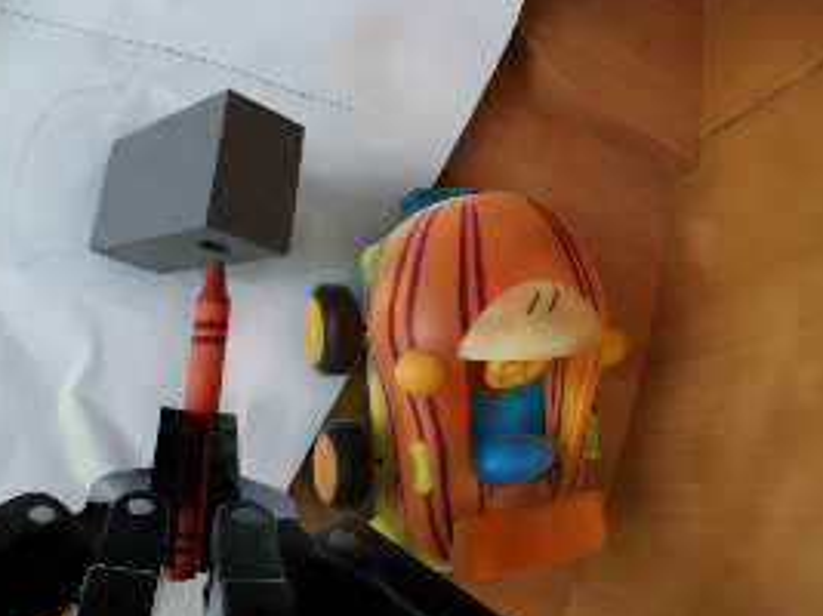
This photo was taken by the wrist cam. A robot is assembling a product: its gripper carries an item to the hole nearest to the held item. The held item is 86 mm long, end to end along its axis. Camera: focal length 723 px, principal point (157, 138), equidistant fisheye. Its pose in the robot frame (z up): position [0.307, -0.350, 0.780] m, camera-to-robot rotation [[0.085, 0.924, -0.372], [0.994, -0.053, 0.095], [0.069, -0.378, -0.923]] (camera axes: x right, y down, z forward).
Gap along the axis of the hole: 1 mm

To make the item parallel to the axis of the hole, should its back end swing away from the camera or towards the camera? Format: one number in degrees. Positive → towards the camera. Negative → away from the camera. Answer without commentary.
2.4

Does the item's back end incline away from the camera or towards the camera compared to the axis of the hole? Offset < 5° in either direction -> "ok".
ok
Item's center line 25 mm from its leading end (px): (208, 352)

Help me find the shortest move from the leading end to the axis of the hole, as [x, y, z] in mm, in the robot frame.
[-0.4, -1.4, 7.7]
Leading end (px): (218, 260)

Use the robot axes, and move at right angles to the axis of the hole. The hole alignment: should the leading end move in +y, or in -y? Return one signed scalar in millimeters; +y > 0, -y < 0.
-1

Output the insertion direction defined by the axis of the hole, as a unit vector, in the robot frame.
[-0.96, 0.27, 0.00]

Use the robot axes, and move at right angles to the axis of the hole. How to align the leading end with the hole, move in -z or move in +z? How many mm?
Unclear from this view: somewhere between 2 mm +z and 15 mm +z. A closer look or another angle would help.

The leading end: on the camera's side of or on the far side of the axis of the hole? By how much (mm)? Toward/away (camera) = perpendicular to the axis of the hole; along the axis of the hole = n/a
Unclear from this view: somewhere between 0 mm and 13 mm to the far side. A closer look or another angle would help.
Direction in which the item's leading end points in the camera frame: [0.12, -0.93, 0.35]
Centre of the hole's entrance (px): (217, 247)

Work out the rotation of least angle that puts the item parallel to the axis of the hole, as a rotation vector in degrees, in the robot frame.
[-1, -2, -4]

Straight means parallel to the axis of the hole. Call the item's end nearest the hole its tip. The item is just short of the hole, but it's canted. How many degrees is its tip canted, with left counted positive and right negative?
+3.7°

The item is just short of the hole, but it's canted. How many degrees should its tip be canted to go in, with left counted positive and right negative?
-3.7°
